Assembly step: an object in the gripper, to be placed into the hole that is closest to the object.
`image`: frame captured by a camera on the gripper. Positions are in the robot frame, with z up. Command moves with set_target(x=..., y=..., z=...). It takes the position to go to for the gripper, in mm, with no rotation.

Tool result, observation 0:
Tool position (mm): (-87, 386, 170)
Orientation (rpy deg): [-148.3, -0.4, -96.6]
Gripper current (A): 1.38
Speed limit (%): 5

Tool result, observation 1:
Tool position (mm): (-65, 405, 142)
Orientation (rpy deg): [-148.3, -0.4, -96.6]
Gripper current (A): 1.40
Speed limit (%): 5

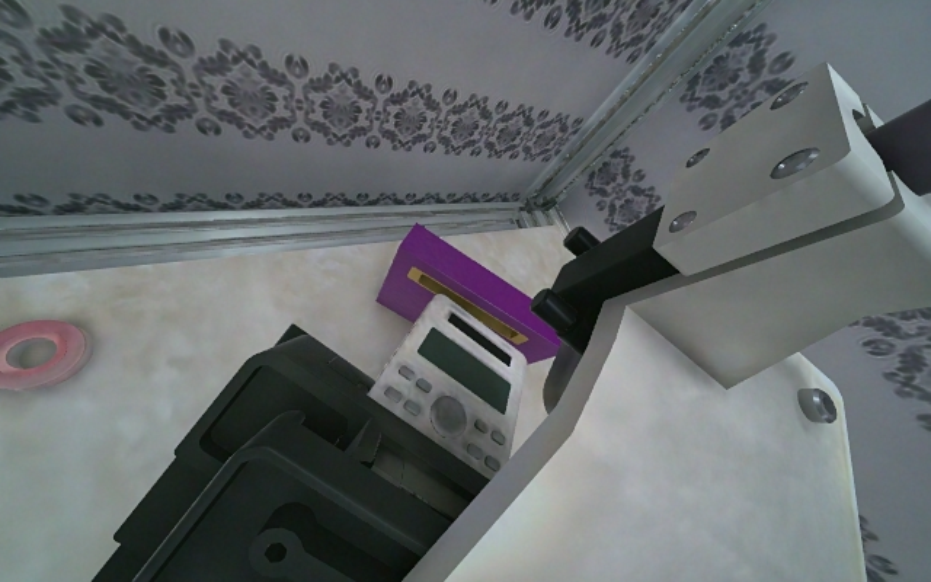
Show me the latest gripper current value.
1.40 A
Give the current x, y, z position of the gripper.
(-65, 405, 142)
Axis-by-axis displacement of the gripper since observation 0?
(22, 19, -28)
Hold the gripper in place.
set_target(x=-65, y=405, z=142)
